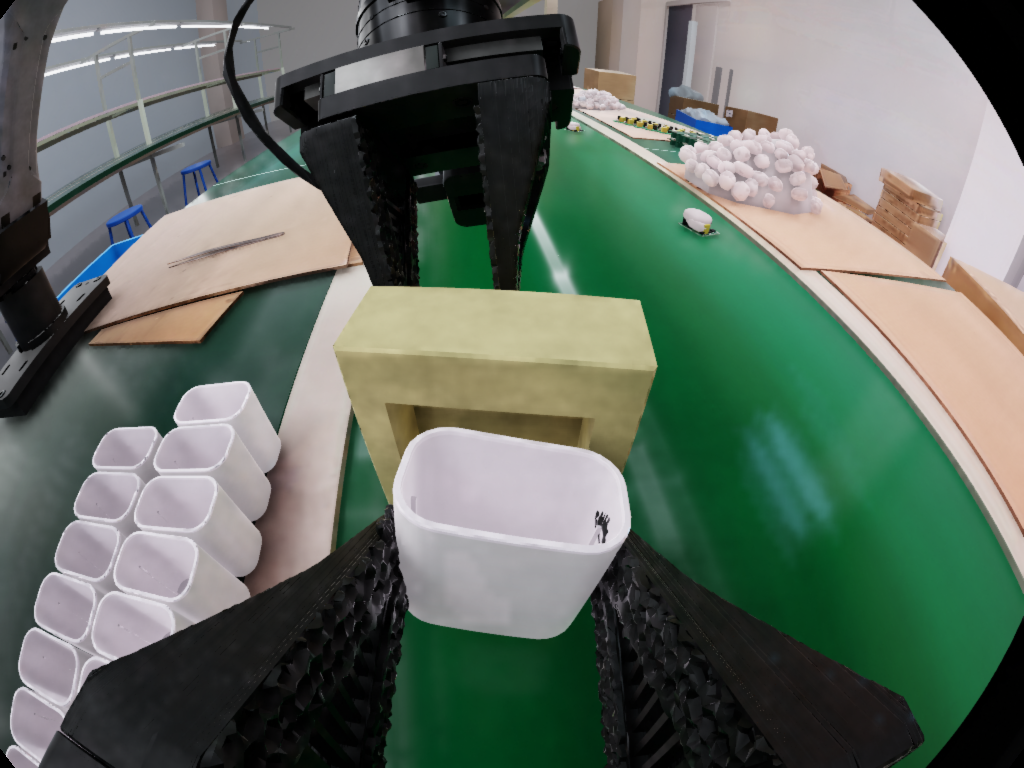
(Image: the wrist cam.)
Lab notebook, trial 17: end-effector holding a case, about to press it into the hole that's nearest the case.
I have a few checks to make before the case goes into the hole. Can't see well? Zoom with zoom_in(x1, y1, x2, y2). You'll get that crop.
zoom_in(250, 288, 730, 768)
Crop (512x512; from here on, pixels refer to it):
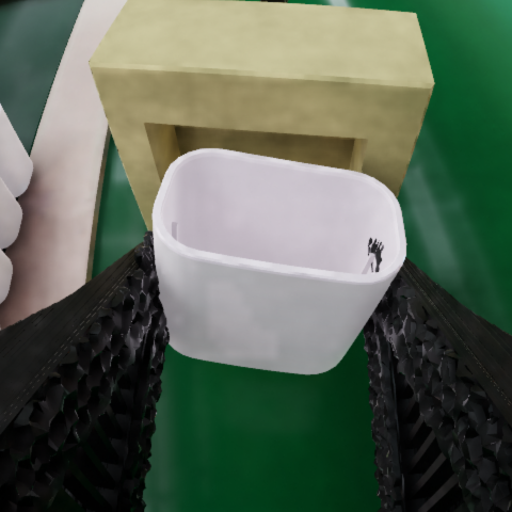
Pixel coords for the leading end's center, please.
[272, 226]
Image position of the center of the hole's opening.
[255, 194]
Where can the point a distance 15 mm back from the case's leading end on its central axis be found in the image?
[266, 281]
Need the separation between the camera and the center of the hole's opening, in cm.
11.0 cm
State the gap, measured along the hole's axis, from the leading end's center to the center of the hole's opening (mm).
7.9
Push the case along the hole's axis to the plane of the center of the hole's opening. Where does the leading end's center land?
[276, 198]
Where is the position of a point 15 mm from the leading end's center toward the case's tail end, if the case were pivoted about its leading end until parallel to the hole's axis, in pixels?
[266, 286]
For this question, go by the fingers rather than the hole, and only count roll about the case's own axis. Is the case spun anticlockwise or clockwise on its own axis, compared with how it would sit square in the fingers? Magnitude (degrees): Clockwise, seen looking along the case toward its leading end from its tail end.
7° clockwise
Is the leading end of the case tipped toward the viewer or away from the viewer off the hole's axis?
Away
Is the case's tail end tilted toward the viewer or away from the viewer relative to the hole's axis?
Toward
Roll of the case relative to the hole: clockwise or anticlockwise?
Clockwise
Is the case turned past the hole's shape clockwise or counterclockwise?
clockwise
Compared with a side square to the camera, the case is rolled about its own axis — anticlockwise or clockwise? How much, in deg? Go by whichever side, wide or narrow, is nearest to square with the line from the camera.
5° clockwise
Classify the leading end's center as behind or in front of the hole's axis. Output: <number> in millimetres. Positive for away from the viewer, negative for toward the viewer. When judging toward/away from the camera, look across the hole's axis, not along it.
+0.8
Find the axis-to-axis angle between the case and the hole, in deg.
9
